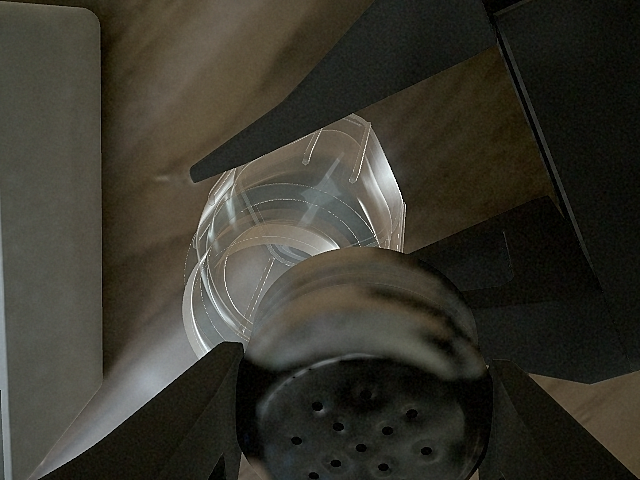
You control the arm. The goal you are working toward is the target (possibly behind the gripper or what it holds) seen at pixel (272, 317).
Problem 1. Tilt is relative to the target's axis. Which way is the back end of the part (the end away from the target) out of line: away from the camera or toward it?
Away from the camera

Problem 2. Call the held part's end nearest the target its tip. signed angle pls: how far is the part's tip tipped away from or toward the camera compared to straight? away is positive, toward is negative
-11°

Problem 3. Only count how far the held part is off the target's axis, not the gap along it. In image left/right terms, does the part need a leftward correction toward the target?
Yes

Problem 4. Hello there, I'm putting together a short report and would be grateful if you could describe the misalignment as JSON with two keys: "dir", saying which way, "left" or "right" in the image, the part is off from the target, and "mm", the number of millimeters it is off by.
{"dir": "right", "mm": 14.6}

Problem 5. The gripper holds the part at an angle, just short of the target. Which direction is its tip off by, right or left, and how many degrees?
Left, 3 degrees

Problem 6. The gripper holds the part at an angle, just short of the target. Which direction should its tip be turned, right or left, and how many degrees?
Right, 3 degrees
